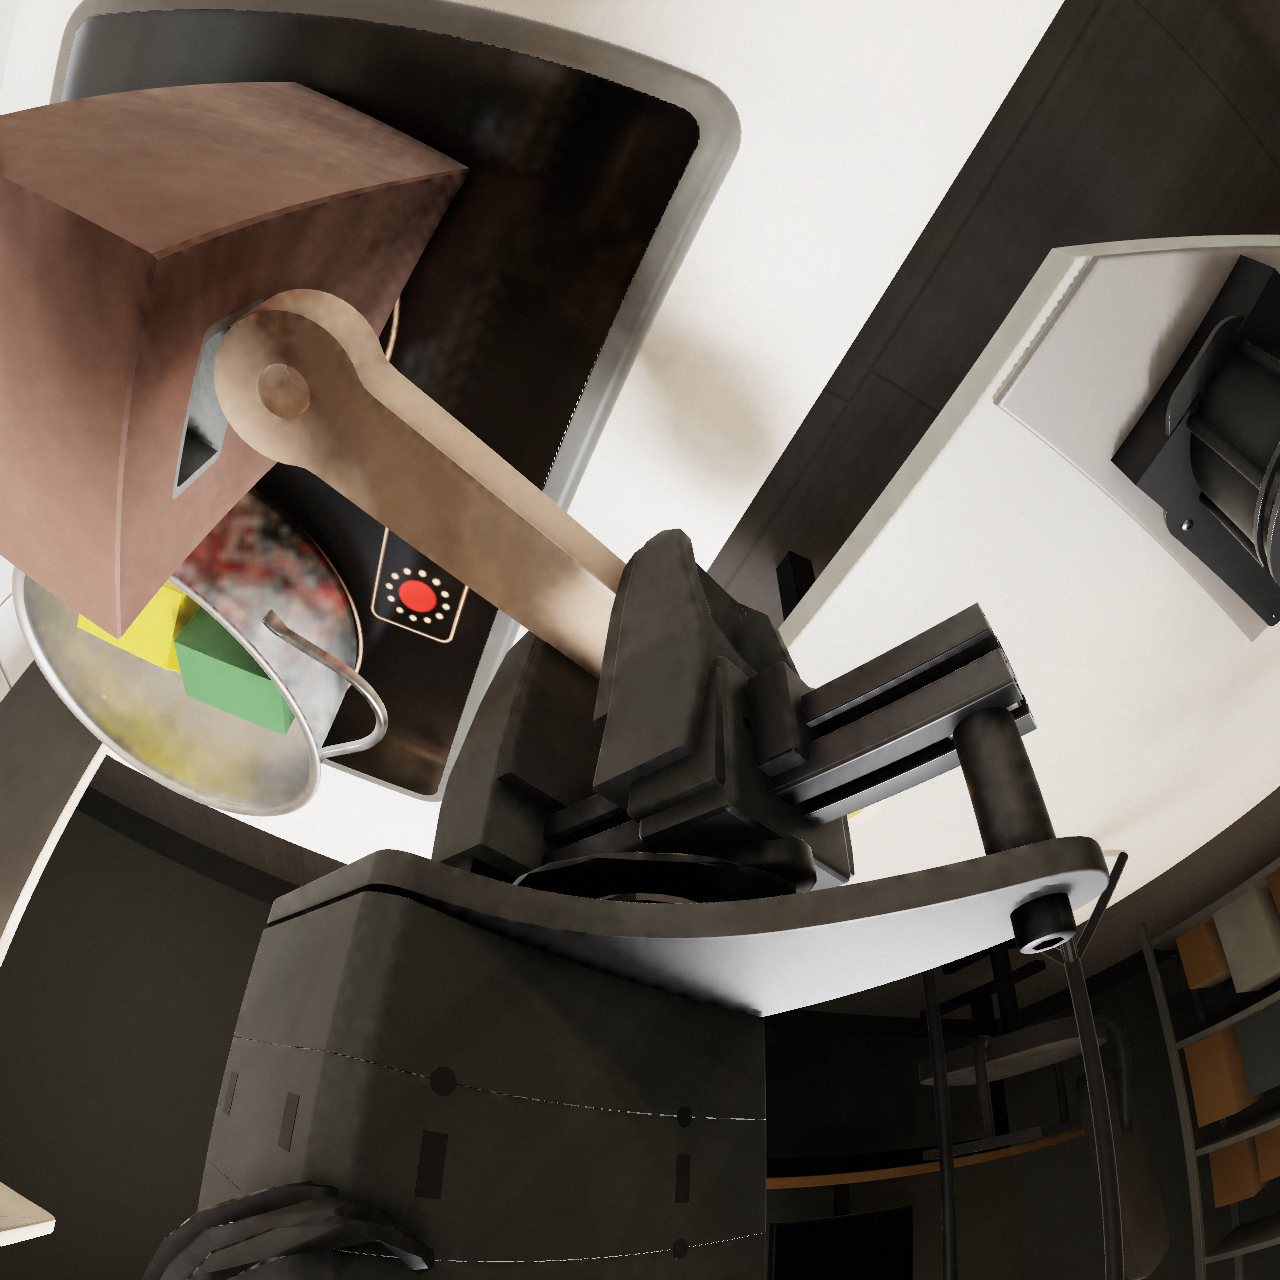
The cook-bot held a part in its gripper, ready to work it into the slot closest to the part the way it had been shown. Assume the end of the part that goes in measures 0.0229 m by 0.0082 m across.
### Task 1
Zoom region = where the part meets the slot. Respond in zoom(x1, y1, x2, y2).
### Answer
zoom(50, 0, 840, 790)
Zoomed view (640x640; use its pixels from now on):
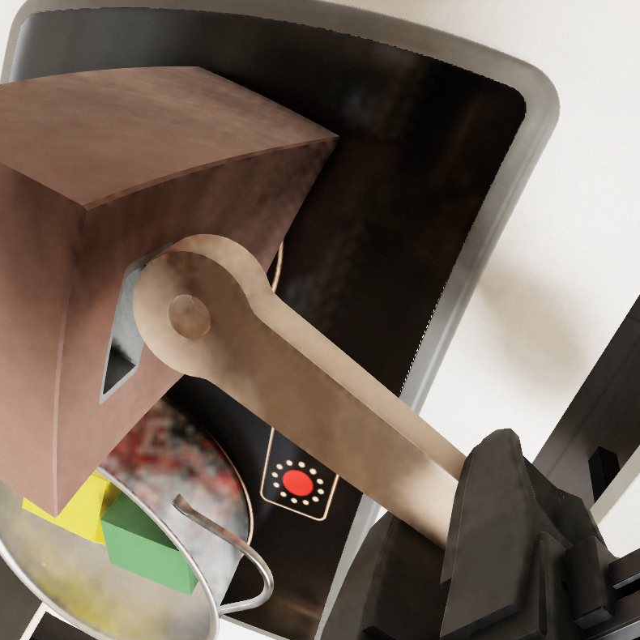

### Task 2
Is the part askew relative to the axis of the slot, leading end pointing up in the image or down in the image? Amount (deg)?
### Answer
Up, 6°

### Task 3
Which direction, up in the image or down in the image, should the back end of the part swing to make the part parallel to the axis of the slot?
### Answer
Up

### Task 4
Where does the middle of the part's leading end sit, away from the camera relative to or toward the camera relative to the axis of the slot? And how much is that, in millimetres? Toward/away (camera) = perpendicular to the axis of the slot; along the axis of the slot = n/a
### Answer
Toward, 7 mm

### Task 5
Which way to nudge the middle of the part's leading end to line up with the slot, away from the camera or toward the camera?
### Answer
Away

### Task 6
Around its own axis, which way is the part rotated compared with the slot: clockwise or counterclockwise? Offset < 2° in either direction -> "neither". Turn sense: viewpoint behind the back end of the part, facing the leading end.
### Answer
neither

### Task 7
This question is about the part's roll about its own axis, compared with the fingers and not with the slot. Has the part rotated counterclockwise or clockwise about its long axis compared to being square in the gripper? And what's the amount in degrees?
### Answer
Counterclockwise, 3°

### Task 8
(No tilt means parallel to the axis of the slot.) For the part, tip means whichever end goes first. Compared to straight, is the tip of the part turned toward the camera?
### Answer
Yes
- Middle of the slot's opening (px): (131, 325)
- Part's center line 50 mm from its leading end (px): (376, 443)
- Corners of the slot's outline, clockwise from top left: (126, 275), (168, 251), (136, 365), (102, 396)
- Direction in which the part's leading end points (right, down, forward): [-0.68, -0.53, -0.51]
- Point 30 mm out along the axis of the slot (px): (268, 408)
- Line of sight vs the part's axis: 75°
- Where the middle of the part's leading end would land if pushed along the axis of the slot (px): (148, 266)
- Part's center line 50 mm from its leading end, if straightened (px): (405, 420)
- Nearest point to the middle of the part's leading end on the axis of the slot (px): (133, 327)
